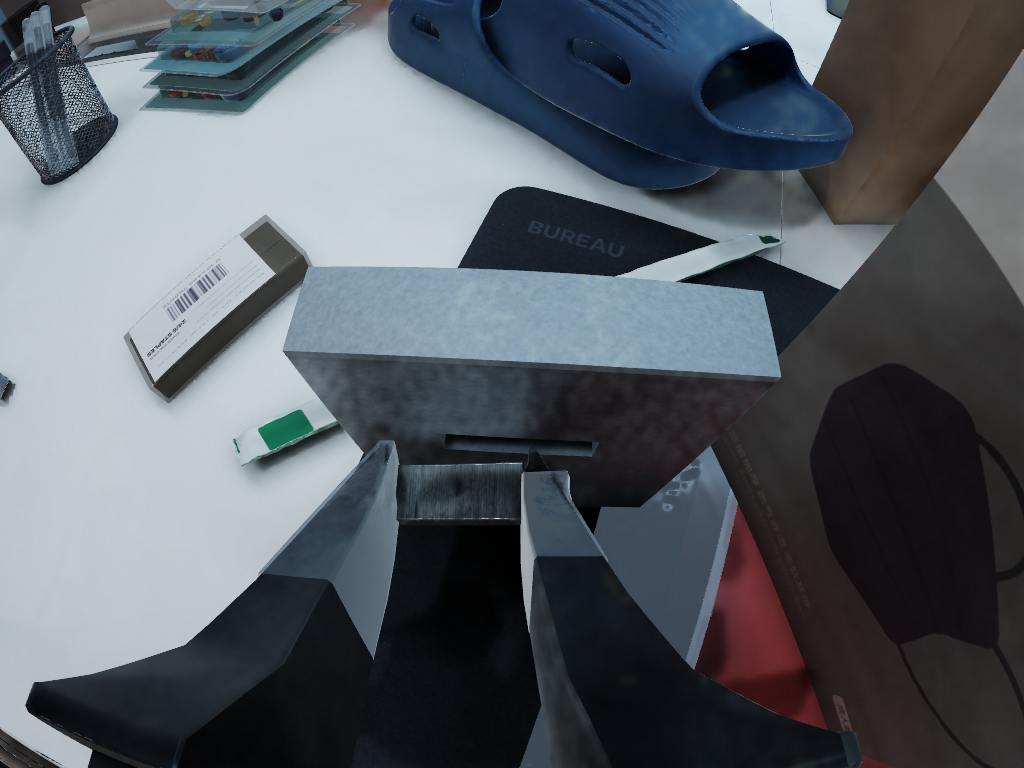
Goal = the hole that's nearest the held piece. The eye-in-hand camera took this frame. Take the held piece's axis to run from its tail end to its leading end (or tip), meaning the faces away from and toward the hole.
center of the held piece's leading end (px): (457, 467)
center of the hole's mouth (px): (518, 446)
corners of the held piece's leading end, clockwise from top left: (390, 464), (522, 460), (526, 469), (399, 472)
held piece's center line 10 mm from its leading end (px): (455, 511)
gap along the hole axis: 5.0 mm
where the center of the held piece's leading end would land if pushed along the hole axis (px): (459, 445)
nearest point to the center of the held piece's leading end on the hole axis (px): (517, 468)

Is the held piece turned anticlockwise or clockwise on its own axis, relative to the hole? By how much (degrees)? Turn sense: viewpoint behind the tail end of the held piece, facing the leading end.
10° anticlockwise

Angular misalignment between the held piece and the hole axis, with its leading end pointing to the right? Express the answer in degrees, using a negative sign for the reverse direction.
-2

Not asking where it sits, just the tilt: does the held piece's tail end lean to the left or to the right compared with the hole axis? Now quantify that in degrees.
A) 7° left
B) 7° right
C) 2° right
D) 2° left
C

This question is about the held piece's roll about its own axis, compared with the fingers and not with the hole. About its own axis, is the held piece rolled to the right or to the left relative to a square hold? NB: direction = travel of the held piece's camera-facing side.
left

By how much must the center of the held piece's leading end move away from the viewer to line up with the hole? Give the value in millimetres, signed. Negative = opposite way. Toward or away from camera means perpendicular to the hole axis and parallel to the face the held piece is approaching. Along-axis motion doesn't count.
-3.0

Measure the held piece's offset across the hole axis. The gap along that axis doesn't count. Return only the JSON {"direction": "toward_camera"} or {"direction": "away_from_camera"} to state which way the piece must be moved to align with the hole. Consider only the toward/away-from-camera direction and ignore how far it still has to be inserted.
{"direction": "toward_camera"}

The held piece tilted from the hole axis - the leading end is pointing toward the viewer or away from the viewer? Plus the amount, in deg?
1° away

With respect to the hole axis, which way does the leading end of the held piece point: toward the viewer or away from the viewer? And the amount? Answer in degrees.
1° away
